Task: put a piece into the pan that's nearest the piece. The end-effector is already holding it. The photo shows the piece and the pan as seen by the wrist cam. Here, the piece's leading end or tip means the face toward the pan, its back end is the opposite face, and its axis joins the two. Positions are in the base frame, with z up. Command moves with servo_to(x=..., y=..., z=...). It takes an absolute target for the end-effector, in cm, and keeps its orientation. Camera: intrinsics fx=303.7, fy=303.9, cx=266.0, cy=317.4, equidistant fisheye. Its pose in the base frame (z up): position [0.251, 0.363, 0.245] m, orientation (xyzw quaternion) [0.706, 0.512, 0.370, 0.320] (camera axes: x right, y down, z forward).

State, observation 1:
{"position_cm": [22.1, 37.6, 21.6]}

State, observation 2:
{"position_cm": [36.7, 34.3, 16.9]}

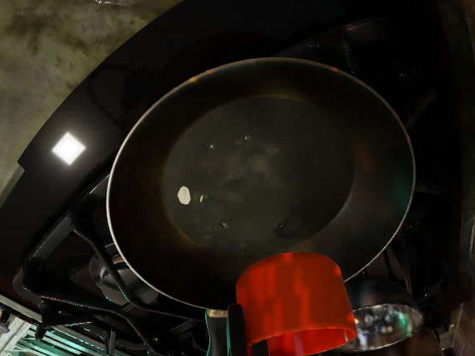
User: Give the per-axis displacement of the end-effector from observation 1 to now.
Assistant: [14.6, -3.3, -4.7]

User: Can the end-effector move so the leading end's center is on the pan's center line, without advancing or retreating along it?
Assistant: servo_to(x=37.8, y=34.4, z=16.9)

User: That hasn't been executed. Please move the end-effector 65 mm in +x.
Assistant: servo_to(x=43.2, y=34.3, z=16.9)
